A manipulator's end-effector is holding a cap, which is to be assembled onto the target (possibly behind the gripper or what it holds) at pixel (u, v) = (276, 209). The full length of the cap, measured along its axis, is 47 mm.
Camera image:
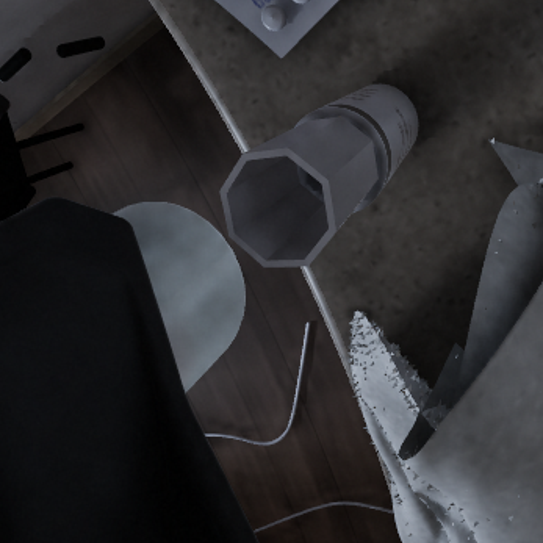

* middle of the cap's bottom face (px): (170, 281)
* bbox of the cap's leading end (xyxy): [101, 199, 248, 357]
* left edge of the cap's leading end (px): (101, 254)
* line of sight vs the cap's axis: 37.1°
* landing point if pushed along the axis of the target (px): (227, 239)
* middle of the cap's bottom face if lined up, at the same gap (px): (226, 249)
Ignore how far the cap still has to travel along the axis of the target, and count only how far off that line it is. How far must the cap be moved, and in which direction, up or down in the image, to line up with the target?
9.6 mm up
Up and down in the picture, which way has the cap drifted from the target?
Down
